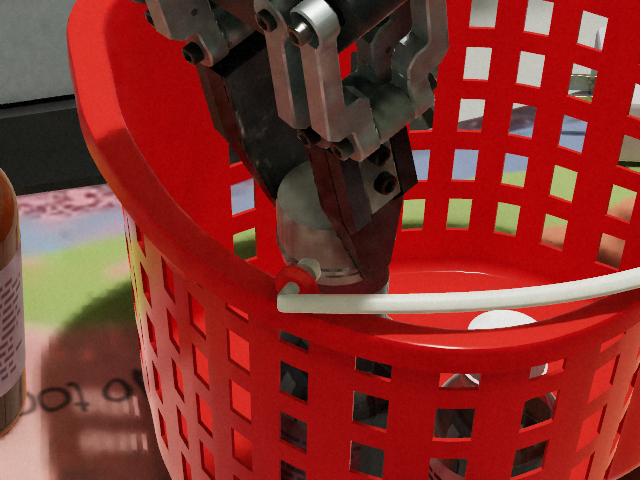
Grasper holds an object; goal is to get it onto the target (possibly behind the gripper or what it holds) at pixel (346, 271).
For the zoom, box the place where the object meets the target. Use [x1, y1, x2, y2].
[220, 150, 440, 370]
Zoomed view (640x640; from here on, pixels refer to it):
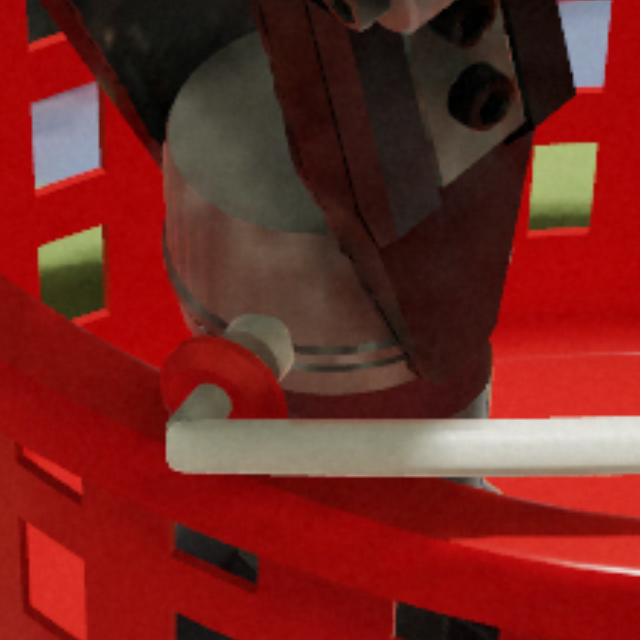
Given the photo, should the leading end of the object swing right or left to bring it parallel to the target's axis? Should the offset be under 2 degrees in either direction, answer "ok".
left
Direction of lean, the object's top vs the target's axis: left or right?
left
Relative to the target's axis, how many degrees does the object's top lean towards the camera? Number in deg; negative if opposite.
5.8
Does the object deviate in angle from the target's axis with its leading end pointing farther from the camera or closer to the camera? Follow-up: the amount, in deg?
farther, 5.8 degrees
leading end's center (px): (341, 281)
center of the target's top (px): (368, 353)
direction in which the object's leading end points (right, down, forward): [0.06, 0.72, 0.69]
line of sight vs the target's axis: 51.2 degrees
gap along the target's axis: 7.0 mm
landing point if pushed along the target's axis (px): (337, 344)
